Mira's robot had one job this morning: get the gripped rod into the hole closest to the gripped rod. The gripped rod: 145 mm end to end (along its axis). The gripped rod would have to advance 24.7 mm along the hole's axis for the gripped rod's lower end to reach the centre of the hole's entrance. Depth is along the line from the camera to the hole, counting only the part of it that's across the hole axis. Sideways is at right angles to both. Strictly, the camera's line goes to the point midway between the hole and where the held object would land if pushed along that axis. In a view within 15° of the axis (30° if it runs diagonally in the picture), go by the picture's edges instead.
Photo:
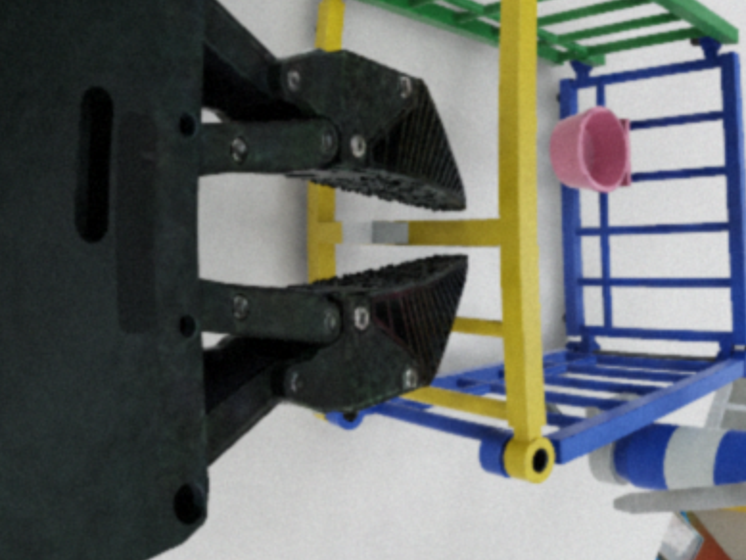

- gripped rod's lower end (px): [616, 503]
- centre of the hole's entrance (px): [540, 460]
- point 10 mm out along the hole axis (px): [569, 466]
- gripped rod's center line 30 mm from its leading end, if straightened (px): [720, 521]

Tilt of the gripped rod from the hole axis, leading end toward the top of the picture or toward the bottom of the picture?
down

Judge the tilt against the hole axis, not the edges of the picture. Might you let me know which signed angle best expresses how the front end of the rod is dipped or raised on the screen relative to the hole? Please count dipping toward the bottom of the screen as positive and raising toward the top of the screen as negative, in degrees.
+12°
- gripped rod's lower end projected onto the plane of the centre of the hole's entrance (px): [543, 488]
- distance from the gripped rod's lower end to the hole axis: 9.0 mm
